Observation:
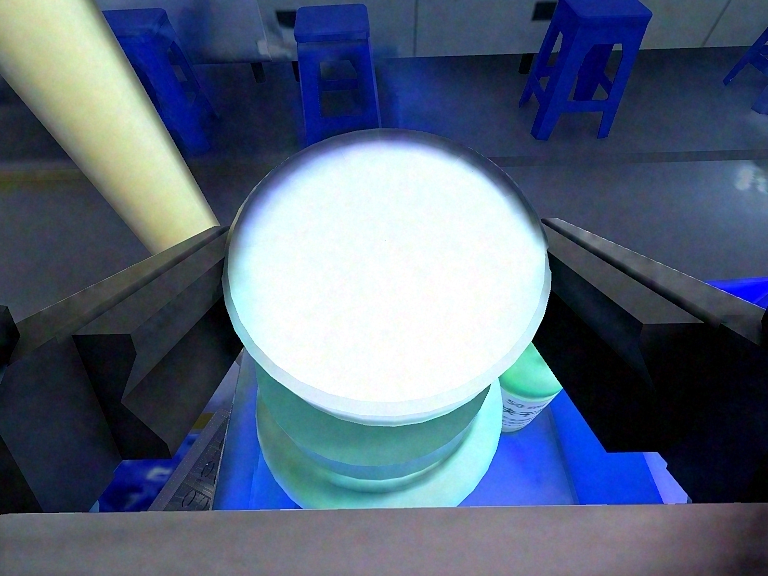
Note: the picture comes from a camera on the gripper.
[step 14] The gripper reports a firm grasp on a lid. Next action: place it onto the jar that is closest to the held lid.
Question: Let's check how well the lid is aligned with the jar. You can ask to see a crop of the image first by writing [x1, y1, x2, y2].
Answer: [160, 110, 620, 570]
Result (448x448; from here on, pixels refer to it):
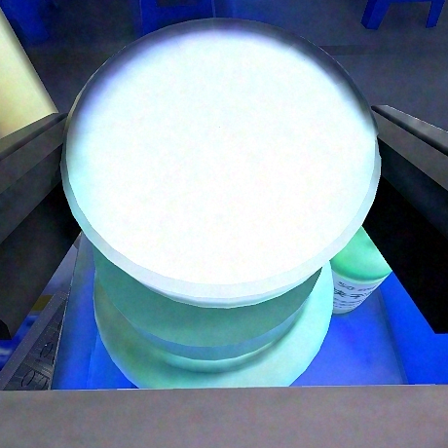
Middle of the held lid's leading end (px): (220, 169)
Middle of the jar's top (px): (209, 221)
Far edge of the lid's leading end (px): (214, 67)
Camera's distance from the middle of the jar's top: 9.7 cm
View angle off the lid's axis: 26°
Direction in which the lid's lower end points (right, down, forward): [0.02, 0.43, 0.90]
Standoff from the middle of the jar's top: 10.1 mm
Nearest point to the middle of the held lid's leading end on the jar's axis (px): (207, 200)
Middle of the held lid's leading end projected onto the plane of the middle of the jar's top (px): (221, 191)
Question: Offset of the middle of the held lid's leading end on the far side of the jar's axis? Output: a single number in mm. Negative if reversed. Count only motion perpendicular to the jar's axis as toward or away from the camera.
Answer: 9.2
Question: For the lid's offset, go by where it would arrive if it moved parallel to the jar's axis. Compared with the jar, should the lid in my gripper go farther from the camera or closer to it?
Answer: It should go closer to the camera.
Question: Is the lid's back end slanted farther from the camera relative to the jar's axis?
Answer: No
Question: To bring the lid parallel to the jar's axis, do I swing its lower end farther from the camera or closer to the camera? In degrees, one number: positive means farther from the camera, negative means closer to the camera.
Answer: -10
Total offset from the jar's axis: 9.8 mm
